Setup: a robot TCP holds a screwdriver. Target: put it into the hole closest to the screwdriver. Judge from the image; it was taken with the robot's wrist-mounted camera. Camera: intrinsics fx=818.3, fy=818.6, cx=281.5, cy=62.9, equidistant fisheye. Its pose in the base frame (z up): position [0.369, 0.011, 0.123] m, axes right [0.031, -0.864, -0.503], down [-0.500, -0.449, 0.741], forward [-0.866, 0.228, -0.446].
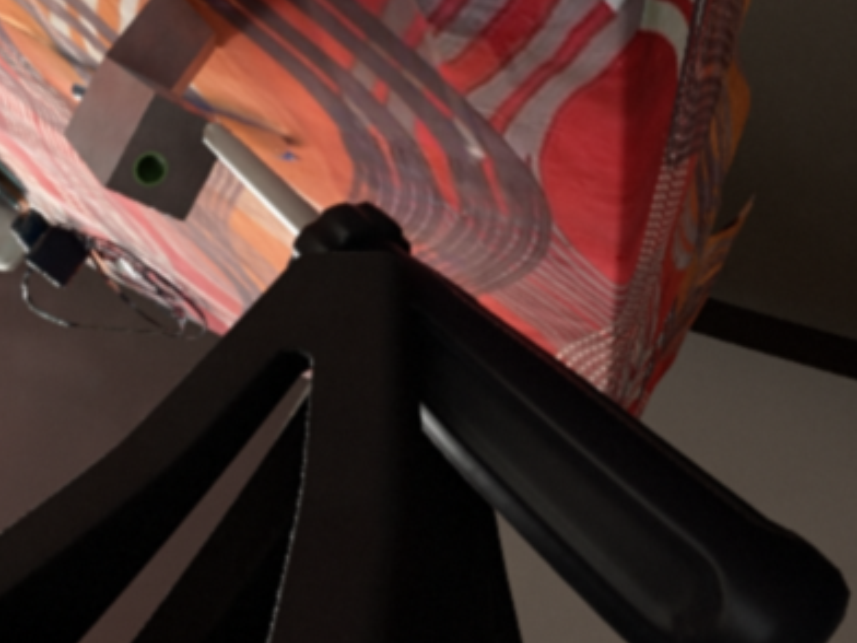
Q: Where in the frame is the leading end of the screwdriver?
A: (207, 126)
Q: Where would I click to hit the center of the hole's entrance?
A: (150, 169)
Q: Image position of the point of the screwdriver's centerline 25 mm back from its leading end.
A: (269, 187)
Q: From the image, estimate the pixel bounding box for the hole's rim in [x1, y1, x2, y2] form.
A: [136, 154, 164, 183]
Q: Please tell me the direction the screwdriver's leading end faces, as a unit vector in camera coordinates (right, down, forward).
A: [-0.47, -0.32, 0.82]
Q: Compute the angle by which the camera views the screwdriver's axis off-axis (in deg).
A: 33
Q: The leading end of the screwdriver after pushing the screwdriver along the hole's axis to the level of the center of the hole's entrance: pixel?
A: (184, 110)
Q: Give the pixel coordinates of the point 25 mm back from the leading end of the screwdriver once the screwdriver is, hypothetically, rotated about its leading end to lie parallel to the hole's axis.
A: (266, 167)
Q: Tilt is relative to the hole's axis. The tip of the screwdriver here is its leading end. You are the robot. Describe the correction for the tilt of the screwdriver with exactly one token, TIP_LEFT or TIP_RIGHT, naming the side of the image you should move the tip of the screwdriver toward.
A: TIP_RIGHT
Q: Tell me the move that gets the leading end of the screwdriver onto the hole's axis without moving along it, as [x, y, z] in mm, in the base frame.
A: [-5.2, 0.4, 12.4]
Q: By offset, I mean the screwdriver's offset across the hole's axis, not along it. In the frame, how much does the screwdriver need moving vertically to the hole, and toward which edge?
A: 11.2 mm, toward the bottom edge
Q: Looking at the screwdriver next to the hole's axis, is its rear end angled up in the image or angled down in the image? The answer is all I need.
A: Down
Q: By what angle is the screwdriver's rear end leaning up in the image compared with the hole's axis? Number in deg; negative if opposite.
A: -8
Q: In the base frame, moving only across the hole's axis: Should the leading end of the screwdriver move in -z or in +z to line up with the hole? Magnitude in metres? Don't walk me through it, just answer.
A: 0.0124 m +z
